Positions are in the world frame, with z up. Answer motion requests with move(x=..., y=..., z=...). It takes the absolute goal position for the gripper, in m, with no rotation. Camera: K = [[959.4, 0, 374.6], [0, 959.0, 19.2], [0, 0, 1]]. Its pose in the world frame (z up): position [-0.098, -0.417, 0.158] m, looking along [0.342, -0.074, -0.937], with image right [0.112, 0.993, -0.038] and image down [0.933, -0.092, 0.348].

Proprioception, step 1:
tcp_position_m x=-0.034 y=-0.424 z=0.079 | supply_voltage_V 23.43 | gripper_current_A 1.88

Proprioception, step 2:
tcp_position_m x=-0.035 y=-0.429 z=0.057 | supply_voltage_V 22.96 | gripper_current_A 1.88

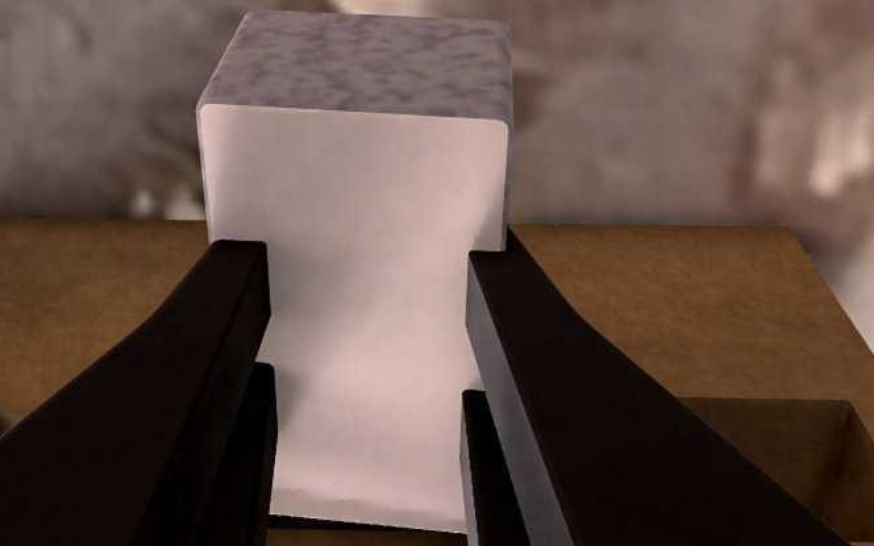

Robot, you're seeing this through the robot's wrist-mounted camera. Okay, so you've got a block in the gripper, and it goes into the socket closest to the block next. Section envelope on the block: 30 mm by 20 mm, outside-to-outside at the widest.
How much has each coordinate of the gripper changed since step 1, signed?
x=-0.001 y=-0.005 z=-0.022
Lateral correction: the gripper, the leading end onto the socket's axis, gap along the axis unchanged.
move(x=-0.035, y=-0.430, z=0.052)
